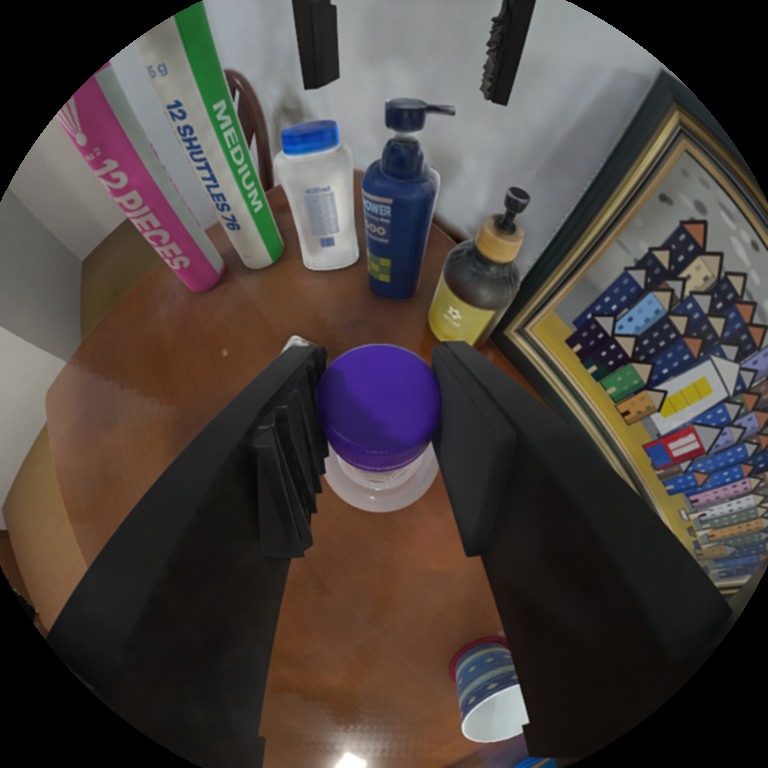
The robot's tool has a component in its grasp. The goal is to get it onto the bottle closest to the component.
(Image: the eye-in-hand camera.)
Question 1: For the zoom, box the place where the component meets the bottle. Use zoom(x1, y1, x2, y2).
zoom(310, 340, 490, 520)
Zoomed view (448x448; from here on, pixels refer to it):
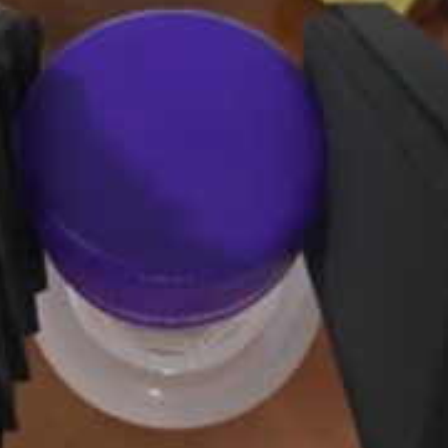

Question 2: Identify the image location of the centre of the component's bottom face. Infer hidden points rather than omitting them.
[172, 202]

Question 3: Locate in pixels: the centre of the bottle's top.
[170, 251]

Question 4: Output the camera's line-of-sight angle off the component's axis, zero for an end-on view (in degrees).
24.7°

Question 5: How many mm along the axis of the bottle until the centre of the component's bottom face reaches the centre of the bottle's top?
Hard to tell from nearly end-on: roughly 3 to 14 mm. A look from the side would settle it.

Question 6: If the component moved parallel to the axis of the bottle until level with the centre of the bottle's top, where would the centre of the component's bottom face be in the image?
[173, 209]

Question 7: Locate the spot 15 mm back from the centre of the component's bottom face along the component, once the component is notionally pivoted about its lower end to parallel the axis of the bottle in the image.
[171, 176]

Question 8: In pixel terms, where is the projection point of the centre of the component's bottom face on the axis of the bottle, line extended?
[170, 247]

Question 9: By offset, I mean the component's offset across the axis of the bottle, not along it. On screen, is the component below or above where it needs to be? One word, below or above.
above

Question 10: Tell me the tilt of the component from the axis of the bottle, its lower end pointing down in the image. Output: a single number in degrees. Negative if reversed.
15.5

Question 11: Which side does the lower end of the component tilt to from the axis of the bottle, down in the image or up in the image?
down
